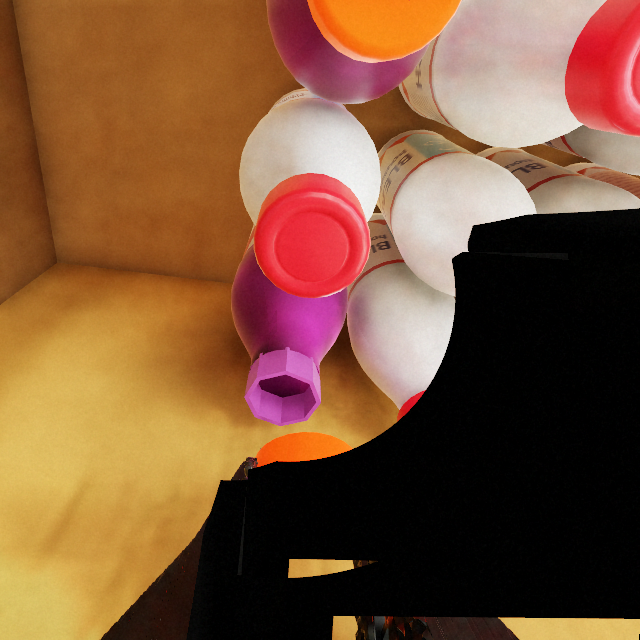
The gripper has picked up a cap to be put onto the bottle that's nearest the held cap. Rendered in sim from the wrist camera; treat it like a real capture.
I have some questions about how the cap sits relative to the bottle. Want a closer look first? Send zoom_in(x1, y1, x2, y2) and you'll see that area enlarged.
zoom_in(200, 310, 390, 500)
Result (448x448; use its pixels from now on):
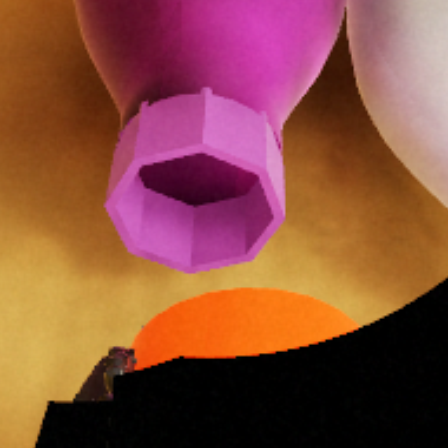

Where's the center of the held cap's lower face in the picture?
(251, 371)

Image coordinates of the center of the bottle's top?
(195, 212)

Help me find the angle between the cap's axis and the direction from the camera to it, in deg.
54

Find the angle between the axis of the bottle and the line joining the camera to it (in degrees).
45

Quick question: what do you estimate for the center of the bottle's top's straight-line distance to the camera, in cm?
13.1 cm

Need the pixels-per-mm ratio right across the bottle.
7.3

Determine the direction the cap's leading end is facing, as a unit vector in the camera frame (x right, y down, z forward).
[-0.02, -0.56, 0.83]

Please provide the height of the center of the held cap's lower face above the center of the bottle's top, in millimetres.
22.2

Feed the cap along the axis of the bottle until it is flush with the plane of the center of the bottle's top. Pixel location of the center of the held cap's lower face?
(251, 235)

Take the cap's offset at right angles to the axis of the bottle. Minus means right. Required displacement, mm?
7.9 mm

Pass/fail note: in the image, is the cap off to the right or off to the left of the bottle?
Off to the right

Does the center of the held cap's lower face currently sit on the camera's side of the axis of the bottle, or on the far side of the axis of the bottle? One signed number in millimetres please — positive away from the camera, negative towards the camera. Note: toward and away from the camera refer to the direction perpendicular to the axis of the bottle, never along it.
4.3

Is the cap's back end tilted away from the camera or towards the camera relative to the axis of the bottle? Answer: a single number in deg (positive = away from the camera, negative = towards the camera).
1

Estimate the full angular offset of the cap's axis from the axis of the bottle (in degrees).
1
